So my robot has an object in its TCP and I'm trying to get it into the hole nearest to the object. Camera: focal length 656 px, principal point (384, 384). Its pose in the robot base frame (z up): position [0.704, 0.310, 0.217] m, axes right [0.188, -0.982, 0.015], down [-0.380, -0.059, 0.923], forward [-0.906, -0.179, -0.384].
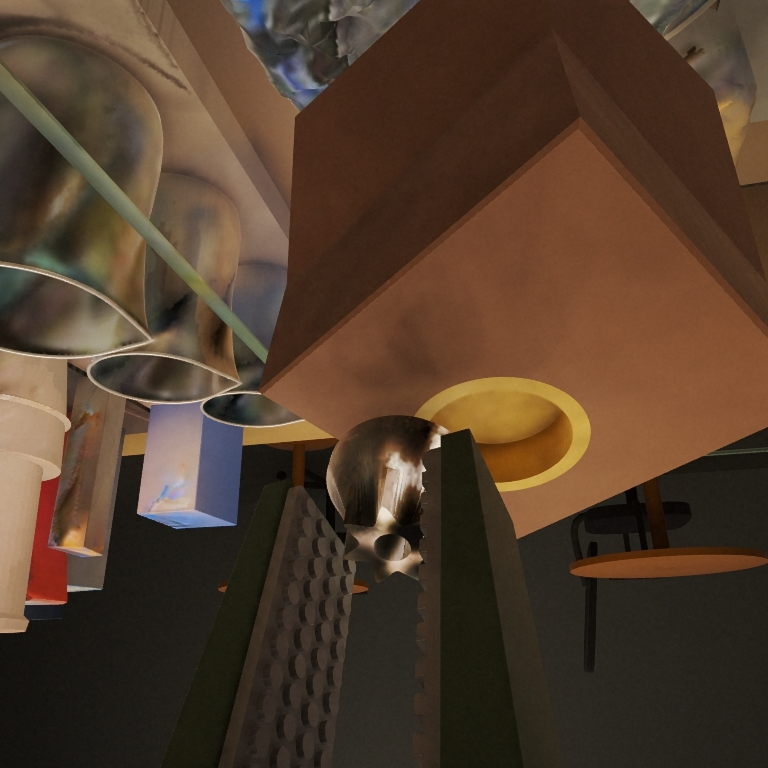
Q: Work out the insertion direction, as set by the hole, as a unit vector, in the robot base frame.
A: [-0.34, -0.14, -0.93]
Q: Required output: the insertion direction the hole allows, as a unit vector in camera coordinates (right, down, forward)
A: [0.06, -0.72, 0.69]
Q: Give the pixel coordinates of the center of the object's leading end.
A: (402, 476)
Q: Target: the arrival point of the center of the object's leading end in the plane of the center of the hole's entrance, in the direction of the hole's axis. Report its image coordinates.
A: (404, 422)
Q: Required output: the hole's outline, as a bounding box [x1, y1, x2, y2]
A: [424, 389, 572, 482]
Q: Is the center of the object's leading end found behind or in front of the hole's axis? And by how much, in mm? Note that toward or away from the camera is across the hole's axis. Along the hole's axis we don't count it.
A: In front, 5.5 mm
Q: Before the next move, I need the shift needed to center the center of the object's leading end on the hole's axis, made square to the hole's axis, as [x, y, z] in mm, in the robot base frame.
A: [0.2, -18.9, 2.8]
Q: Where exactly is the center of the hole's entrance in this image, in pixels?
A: (497, 439)
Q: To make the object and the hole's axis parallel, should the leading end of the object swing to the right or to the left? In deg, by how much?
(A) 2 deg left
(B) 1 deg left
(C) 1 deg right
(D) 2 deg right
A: A
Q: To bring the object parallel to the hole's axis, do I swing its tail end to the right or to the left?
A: Right
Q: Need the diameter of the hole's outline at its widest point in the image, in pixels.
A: 149 px
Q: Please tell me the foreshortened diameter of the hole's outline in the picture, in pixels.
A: 92 px
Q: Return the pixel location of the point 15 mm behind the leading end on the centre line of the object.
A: (393, 534)
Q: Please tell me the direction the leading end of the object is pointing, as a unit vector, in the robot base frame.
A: [-0.55, -0.23, -0.80]
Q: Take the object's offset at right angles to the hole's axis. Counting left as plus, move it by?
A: -18.3 mm
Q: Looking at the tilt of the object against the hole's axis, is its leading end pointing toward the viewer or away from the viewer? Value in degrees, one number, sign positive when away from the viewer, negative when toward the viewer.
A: 15
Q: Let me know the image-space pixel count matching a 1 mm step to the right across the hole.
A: 5.1
